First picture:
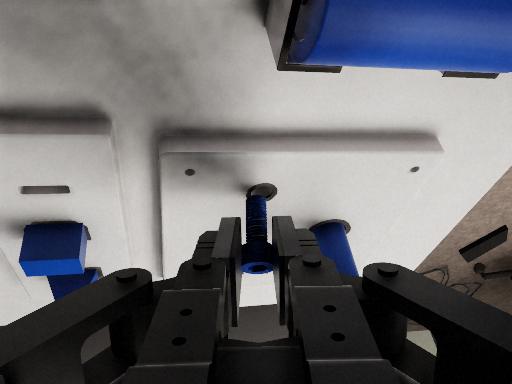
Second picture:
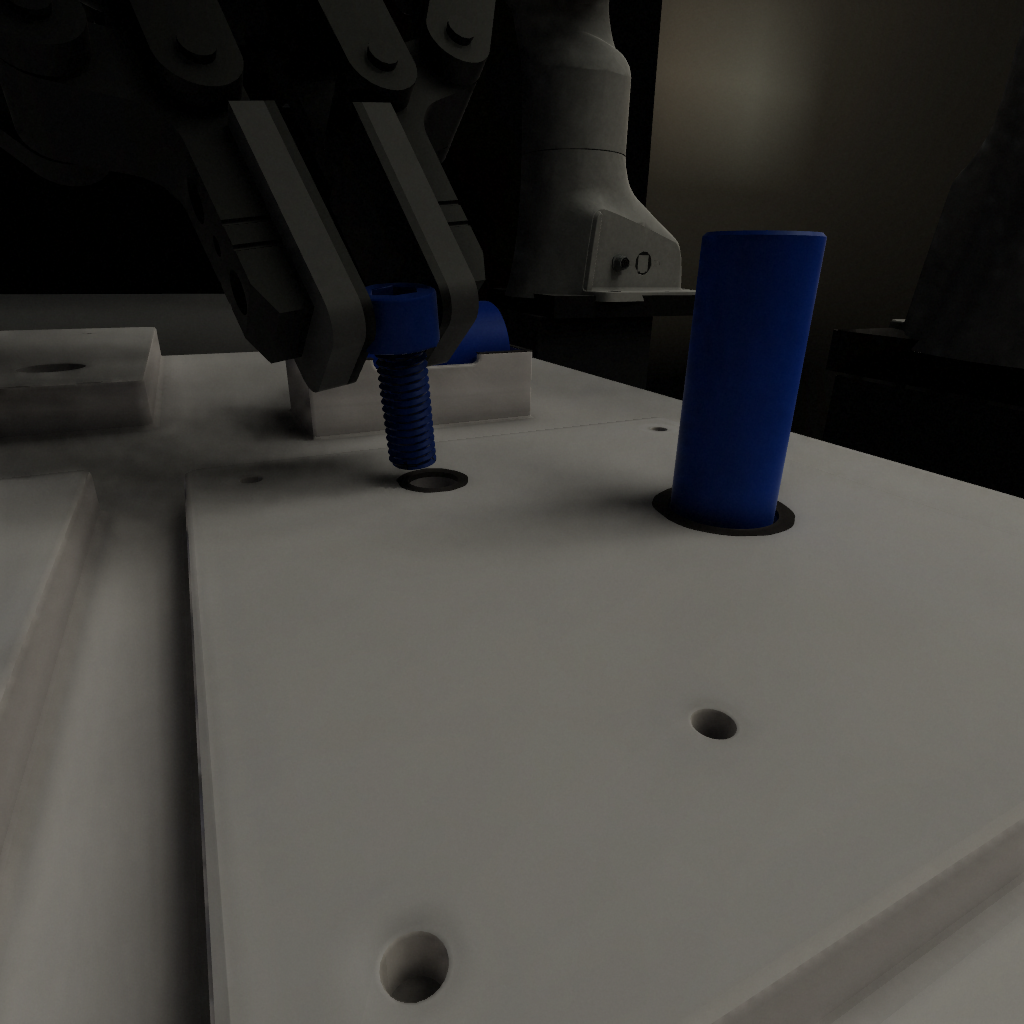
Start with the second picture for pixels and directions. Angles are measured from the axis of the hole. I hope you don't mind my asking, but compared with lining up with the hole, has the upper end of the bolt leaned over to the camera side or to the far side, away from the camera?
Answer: Camera side
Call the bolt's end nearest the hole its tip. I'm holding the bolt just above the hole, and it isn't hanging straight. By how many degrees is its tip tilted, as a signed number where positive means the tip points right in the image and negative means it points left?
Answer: 3°
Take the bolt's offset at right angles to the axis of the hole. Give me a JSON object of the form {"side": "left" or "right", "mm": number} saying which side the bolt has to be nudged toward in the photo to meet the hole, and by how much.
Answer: {"side": "right", "mm": 3.4}
